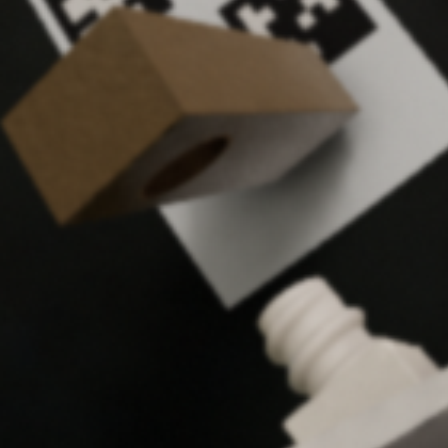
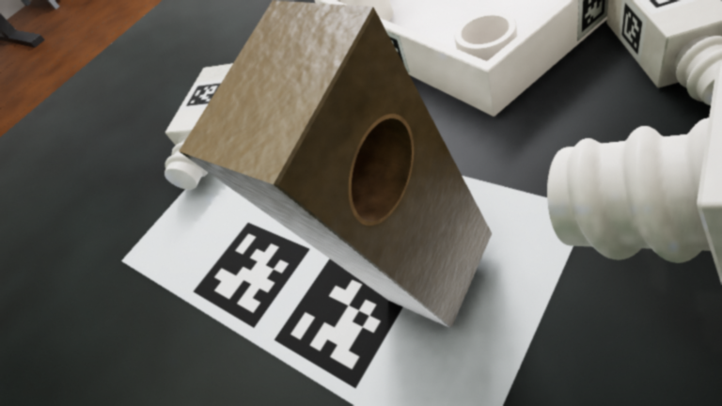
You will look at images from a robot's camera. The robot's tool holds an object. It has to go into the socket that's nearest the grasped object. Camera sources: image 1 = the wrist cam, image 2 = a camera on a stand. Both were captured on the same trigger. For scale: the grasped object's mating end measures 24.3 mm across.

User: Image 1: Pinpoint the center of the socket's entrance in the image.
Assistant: (186,167)

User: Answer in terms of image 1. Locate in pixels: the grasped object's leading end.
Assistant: (291,304)

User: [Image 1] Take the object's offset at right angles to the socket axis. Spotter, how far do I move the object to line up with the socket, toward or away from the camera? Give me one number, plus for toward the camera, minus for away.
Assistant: -4.9 mm

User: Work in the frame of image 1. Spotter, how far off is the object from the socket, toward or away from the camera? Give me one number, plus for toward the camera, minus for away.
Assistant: +4.9 mm

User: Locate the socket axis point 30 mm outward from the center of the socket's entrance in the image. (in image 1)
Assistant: (251,263)

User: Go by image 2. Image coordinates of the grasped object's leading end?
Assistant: (567,196)

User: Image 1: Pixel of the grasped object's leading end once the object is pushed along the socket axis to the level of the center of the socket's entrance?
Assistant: (190,159)

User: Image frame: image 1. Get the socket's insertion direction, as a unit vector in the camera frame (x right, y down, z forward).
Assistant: [-0.58, -0.76, 0.28]

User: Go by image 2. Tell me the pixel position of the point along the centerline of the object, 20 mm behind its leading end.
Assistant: (684,192)

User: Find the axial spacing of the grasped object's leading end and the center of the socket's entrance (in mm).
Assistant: 44.4 mm

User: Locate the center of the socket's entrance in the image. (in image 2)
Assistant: (383,171)

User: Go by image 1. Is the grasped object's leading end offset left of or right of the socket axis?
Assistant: right

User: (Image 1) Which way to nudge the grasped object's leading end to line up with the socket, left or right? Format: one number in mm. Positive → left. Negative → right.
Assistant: 2.1

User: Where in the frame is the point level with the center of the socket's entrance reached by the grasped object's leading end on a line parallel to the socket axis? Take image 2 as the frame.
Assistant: (385,150)

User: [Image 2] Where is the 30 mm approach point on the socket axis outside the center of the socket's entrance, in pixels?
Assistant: (495,202)

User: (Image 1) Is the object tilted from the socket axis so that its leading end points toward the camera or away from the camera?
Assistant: away

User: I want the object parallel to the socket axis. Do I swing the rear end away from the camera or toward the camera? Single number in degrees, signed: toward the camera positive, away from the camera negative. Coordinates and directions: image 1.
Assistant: -20.1
